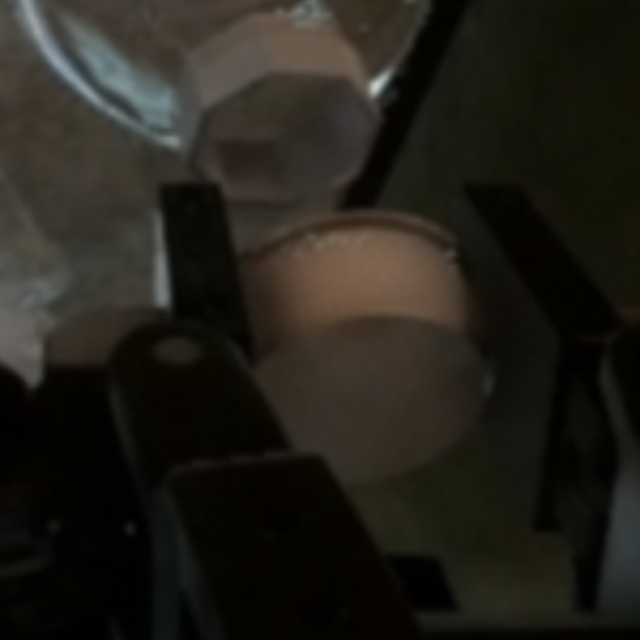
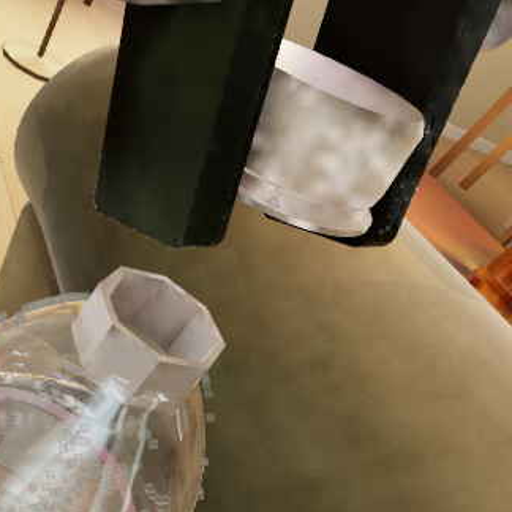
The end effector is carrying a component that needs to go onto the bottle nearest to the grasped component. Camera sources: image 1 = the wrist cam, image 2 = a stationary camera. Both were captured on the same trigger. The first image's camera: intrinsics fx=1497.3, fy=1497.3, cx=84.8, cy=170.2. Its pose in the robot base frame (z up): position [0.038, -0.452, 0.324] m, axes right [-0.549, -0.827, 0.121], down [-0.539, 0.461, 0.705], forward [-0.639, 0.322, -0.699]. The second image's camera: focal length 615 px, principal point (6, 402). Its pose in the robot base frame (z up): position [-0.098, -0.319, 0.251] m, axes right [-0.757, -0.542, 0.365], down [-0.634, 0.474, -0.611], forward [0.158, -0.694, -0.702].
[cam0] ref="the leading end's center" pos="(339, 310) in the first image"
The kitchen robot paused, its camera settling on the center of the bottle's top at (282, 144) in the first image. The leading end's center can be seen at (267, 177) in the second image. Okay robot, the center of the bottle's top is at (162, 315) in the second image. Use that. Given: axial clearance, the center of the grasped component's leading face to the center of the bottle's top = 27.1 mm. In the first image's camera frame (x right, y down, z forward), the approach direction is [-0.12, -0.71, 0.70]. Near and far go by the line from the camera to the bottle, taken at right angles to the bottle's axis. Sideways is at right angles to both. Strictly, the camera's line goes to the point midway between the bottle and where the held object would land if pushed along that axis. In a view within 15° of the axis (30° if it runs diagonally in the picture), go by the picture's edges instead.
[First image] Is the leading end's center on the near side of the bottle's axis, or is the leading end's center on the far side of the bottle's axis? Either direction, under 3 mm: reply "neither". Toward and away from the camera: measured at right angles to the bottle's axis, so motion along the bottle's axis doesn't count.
neither
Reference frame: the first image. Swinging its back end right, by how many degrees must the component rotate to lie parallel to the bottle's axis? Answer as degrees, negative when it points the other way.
1
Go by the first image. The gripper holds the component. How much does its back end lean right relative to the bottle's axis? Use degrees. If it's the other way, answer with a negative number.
-1
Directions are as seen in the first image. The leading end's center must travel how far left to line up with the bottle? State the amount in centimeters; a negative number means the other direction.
0.06
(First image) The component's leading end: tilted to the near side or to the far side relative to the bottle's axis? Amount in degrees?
Far side, 6°
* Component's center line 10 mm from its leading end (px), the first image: (359, 377)
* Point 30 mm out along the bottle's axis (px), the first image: (341, 333)
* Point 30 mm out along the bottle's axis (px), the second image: (280, 160)
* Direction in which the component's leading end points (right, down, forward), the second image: [-0.29, 0.68, 0.67]
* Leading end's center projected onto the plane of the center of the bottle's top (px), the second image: (163, 313)
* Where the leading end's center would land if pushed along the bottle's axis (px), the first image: (287, 141)
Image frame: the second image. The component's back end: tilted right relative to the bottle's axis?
No
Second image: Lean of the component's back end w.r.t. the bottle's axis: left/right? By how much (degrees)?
Left, 6°
